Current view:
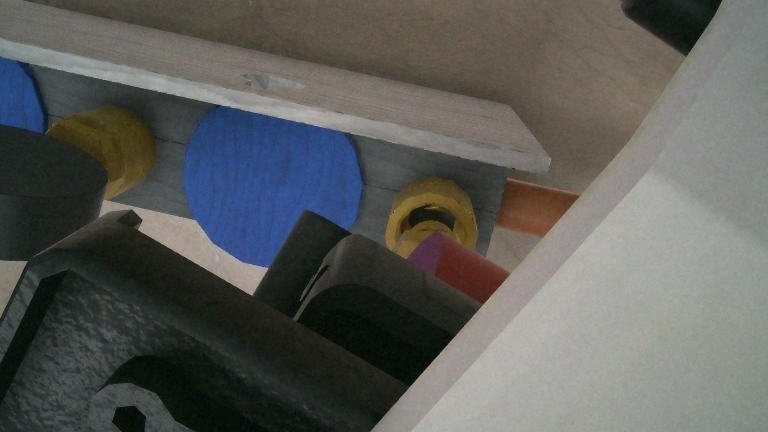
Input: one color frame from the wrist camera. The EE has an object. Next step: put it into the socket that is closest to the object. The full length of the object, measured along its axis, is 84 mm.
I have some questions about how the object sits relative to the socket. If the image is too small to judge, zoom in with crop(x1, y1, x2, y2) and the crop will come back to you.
crop(350, 180, 480, 310)
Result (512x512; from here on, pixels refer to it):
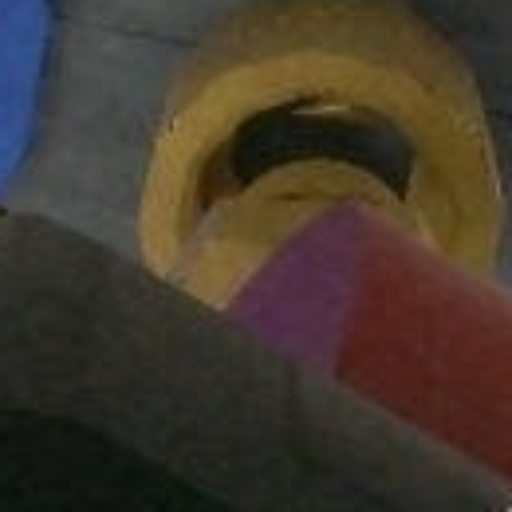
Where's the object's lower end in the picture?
[319, 238]
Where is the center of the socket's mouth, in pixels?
[318, 225]
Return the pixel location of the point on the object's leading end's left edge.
[229, 231]
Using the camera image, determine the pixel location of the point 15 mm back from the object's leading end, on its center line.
[313, 317]
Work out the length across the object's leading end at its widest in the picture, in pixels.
182
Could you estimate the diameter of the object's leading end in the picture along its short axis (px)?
166
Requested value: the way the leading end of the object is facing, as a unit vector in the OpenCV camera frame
[0.10, -0.36, 0.93]
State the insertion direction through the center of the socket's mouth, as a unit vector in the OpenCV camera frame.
[0.09, -0.29, 0.95]
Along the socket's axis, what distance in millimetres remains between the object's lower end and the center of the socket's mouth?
4.7 mm
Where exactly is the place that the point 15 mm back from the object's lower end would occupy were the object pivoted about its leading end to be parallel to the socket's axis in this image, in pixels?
[315, 303]
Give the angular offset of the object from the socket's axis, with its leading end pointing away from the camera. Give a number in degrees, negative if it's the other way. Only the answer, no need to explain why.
-4
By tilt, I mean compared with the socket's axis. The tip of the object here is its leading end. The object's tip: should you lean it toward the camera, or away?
away
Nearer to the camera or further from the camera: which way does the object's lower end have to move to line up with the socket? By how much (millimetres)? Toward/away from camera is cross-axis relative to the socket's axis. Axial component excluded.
0.5 mm further
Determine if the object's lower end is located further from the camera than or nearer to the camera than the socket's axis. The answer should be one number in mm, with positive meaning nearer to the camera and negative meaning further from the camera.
0.5
